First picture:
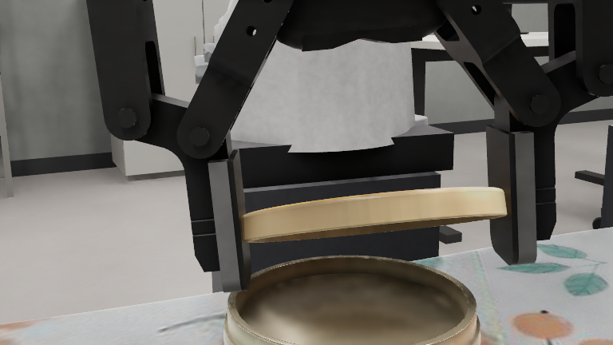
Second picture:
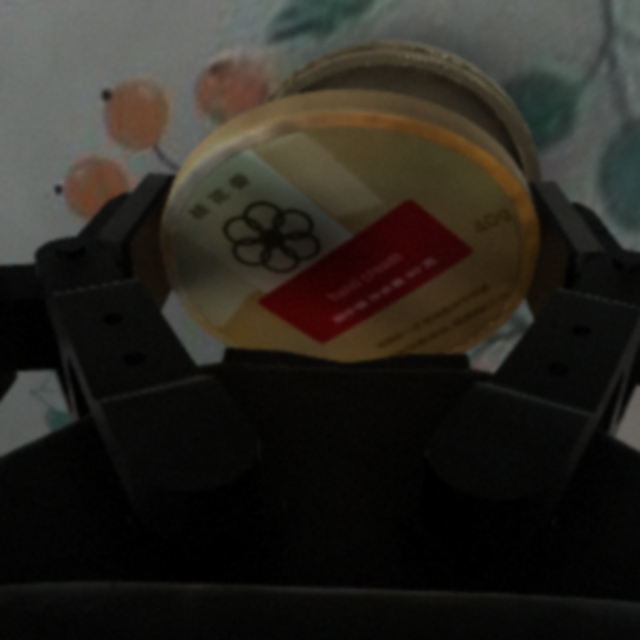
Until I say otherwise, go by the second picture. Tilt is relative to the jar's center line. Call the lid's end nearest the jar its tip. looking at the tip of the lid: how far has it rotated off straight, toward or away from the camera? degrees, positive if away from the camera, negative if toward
-19°
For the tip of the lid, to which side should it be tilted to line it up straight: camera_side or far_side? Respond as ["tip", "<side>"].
["tip", "far_side"]
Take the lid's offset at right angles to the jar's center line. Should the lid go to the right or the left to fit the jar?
It should go to the right.
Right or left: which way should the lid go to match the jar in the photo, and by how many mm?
Right, 6.3 mm
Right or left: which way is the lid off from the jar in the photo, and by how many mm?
Left, 6.3 mm
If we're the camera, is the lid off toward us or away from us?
away from us
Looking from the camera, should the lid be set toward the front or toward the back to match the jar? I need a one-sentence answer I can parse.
It should be set toward the front.
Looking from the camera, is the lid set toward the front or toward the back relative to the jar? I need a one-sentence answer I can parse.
It is set toward the back.
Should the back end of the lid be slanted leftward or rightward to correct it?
It should be slanted leftward.
